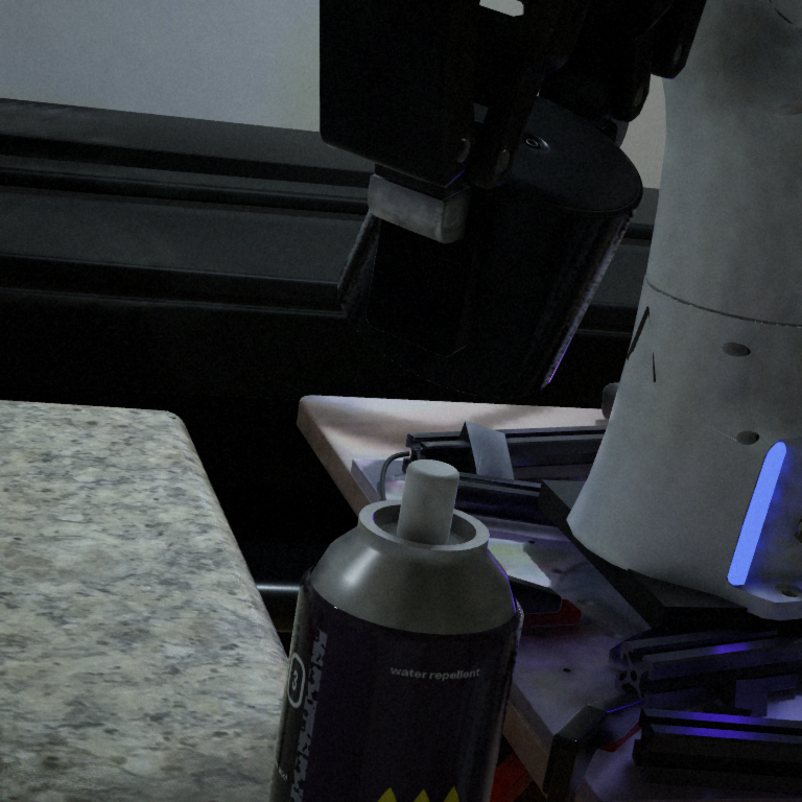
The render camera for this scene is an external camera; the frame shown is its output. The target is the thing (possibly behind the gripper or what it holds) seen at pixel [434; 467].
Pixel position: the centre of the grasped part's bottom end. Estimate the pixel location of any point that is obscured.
[447, 323]
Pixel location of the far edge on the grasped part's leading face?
[463, 270]
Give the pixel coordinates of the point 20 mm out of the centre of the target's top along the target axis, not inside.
[448, 383]
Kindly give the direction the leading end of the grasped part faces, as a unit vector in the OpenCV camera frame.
[-0.36, 0.77, 0.53]
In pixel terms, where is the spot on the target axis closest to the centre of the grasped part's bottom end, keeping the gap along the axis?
[457, 326]
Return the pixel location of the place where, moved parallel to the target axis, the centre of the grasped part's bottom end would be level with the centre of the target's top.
[424, 463]
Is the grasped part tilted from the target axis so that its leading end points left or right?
Left
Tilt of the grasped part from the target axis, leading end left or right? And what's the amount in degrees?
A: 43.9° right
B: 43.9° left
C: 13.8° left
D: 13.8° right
C
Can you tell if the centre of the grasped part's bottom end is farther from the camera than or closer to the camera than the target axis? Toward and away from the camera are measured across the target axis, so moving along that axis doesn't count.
Farther
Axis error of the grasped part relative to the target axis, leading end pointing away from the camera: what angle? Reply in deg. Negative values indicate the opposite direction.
15.3
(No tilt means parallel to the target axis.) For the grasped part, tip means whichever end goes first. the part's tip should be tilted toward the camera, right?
yes
